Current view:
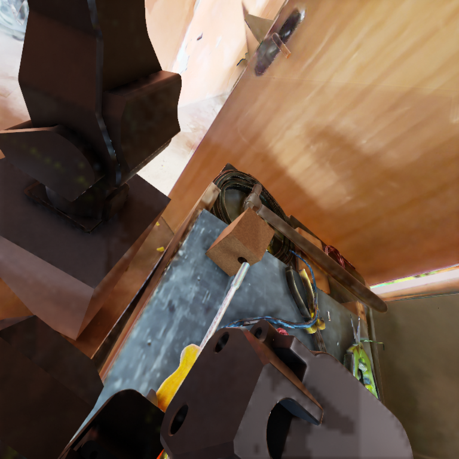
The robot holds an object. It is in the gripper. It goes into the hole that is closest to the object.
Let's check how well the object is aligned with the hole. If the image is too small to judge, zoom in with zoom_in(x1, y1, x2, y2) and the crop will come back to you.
zoom_in(210, 230, 310, 330)
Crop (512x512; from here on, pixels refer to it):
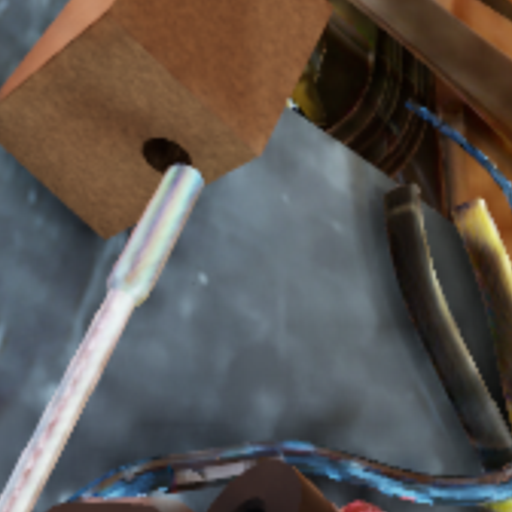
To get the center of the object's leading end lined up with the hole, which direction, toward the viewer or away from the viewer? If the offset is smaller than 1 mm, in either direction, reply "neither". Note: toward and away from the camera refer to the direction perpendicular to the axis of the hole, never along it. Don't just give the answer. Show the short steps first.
Leading end at (186, 176), hole at (166, 156)
Gap along the axis ≈ 7.1 mm
Pushed straight in, it lands at (198, 154)
Its miss has a component of 18.2 px toward the viewer
Scale that way ≈ 2.76 px/mm
Offset = 18.2 / 2.76 = 6.6 mm
Answer: away
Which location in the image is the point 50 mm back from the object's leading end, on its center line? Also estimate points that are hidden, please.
(83, 362)
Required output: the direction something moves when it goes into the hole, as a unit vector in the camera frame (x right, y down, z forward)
[0.44, -0.58, 0.69]
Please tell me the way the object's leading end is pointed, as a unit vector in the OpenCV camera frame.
[0.44, -0.58, 0.68]
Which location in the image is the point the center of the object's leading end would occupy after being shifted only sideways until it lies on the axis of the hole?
(153, 178)
